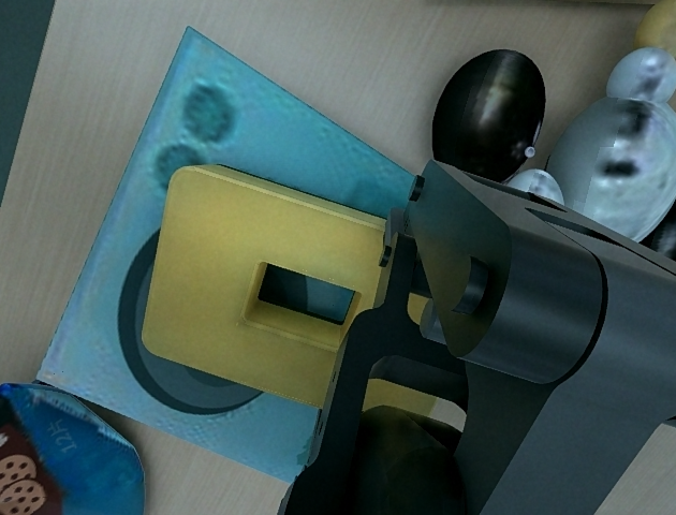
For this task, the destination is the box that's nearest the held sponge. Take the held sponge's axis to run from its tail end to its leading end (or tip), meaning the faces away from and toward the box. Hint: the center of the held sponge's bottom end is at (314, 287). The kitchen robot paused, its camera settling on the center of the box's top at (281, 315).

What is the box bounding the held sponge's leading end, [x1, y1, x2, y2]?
[165, 156, 474, 399]

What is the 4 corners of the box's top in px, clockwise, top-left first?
(185, 26), (539, 246), (345, 506), (29, 383)

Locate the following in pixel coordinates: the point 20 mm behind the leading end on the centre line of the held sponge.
(308, 307)

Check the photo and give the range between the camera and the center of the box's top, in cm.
17.4 cm

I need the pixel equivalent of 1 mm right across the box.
2.5

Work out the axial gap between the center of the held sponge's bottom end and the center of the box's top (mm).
9 mm

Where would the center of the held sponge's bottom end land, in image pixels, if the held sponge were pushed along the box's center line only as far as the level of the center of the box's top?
(314, 277)

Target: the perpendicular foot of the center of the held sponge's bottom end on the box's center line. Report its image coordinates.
(280, 326)

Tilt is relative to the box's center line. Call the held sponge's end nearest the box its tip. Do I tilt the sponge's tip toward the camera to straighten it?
Yes.

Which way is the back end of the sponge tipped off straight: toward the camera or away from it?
The back end is tipped toward the camera.

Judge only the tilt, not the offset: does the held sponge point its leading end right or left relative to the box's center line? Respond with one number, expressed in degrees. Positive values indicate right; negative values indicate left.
6

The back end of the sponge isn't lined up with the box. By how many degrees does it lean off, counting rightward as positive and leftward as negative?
-6°

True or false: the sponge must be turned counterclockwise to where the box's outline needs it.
False

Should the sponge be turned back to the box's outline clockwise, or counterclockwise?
clockwise

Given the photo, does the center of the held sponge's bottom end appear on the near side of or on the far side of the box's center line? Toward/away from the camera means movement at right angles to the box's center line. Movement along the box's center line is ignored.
Near side

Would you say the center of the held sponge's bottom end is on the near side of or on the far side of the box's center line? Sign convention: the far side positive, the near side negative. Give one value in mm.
-17

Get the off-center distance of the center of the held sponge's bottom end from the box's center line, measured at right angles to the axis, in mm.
21 mm
